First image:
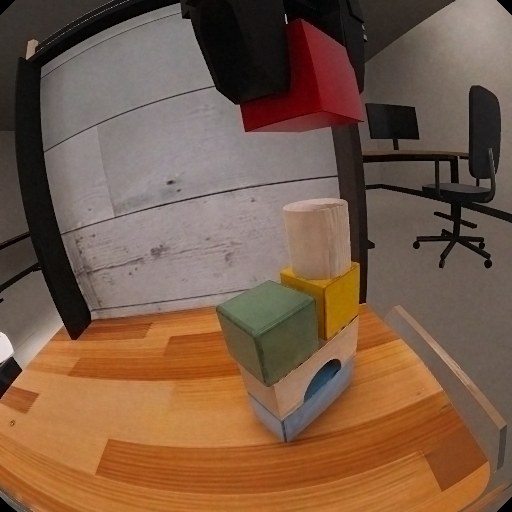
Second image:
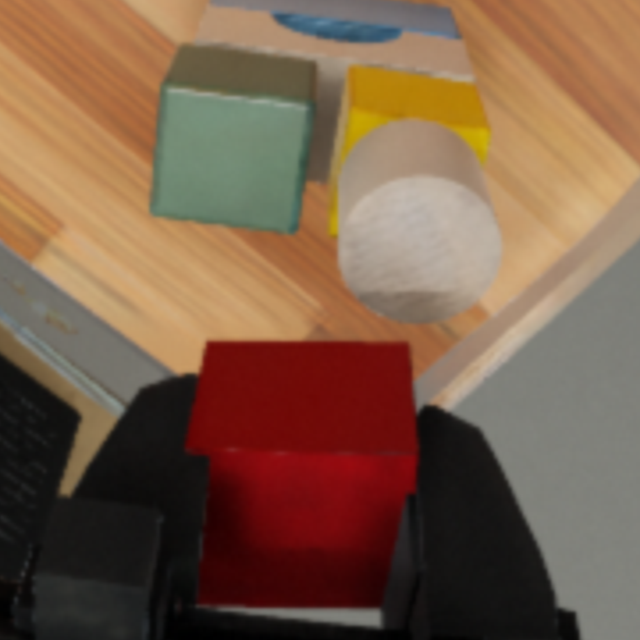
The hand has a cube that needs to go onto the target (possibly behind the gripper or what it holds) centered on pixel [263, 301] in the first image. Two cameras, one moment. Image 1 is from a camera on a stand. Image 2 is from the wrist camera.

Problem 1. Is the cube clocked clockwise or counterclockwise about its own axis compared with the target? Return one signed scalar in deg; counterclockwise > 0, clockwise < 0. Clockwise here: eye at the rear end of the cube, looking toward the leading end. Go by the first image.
8
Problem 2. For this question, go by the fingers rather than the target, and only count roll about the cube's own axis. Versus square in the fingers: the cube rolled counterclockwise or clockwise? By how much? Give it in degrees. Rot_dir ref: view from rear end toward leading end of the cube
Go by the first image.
Counterclockwise, 8°
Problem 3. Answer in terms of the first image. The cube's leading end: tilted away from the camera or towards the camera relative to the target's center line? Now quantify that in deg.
Away, 1°
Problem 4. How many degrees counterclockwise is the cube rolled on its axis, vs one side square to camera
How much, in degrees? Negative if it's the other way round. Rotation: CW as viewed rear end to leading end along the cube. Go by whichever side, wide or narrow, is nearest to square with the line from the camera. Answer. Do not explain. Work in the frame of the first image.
-31
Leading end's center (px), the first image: (308, 124)
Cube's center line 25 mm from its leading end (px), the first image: (294, 57)
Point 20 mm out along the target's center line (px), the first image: (255, 253)
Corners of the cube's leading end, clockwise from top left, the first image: (244, 132), (322, 110), (364, 121), (299, 132)
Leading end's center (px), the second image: (308, 418)
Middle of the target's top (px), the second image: (230, 162)
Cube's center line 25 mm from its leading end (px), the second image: (302, 518)
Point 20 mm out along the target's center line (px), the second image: (221, 204)
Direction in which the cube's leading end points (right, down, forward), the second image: [0.00, -0.46, 0.89]
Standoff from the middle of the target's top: 61.7 mm
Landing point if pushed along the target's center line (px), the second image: (313, 246)
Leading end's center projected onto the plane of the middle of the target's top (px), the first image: (325, 292)
